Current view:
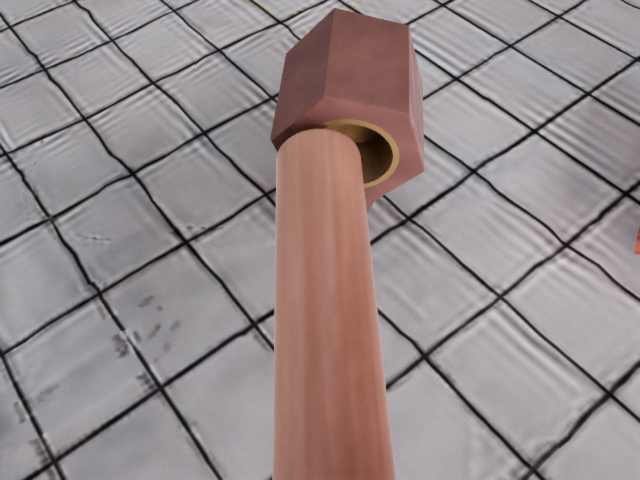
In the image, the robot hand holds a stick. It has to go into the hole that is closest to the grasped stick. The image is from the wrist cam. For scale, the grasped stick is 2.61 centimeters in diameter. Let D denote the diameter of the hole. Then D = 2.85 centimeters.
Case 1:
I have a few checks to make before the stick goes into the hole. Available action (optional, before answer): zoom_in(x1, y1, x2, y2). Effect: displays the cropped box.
zoom_in(90, 30, 460, 400)
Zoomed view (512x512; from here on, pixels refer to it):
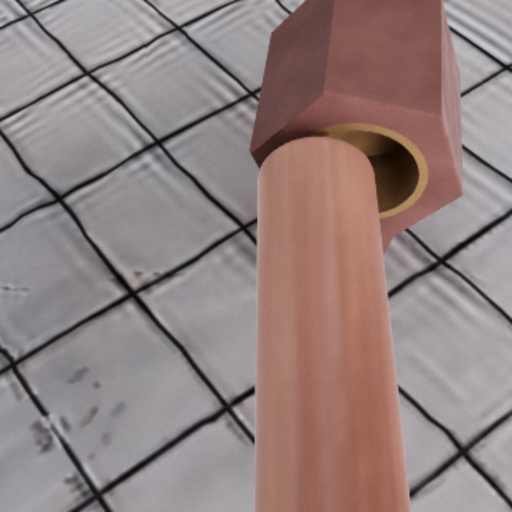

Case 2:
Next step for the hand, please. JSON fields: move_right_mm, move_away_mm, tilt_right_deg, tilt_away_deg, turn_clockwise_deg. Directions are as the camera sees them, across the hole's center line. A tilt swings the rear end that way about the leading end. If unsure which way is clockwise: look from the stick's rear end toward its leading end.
{"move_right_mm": 9.5, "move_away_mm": 4.8, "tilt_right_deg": -7, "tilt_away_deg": 2, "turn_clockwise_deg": 0}

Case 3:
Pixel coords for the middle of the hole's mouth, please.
x=357, y=175

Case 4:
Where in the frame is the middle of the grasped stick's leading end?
x=316, y=177

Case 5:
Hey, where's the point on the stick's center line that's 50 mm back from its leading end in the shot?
x=325, y=368

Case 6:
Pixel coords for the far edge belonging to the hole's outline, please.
x=352, y=214

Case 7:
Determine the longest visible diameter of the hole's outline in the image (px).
122 px

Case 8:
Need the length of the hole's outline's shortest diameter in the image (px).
84 px

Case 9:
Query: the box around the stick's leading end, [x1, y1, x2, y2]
[257, 133, 373, 216]

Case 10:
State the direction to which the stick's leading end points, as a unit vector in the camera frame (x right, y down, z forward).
[-0.04, -0.80, 0.60]

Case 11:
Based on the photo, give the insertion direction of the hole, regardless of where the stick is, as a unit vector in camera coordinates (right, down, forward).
[0.08, -0.82, 0.57]

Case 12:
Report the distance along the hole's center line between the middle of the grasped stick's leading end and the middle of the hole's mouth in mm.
6.2 mm

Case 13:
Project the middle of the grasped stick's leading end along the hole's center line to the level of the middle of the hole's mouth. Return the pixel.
x=318, y=157
